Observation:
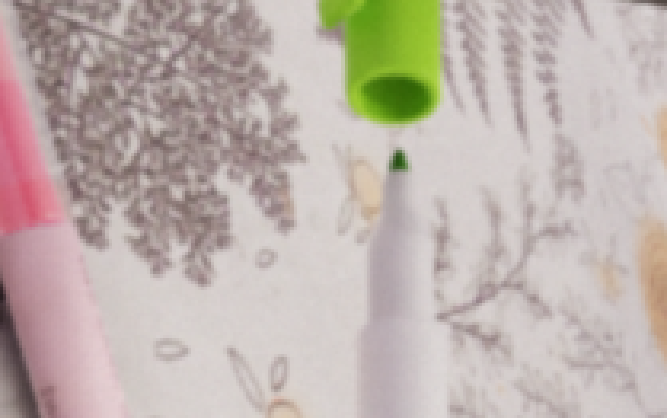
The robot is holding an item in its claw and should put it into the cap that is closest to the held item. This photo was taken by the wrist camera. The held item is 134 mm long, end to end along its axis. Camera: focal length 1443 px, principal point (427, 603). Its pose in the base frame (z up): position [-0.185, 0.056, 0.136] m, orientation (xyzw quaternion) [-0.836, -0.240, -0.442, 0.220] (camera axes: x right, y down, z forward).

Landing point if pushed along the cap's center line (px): (398, 114)
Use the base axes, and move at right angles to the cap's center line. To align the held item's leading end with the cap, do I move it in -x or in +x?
-x
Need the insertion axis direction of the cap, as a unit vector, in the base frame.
[-0.42, 0.91, 0.00]
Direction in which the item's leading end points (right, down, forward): [-0.02, -0.97, 0.26]
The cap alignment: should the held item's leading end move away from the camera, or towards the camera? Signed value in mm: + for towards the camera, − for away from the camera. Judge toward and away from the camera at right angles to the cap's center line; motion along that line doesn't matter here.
+3.4
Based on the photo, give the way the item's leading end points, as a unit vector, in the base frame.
[-0.42, 0.91, 0.01]
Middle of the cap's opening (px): (393, 97)
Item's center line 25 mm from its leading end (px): (401, 348)
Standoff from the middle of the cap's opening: 4.7 mm
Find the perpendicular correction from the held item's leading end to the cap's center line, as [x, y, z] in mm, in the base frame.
[-2.8, -1.3, 1.4]
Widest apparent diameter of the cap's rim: 72 px
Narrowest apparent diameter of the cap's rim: 44 px
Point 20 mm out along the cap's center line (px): (395, 254)
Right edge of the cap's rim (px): (430, 97)
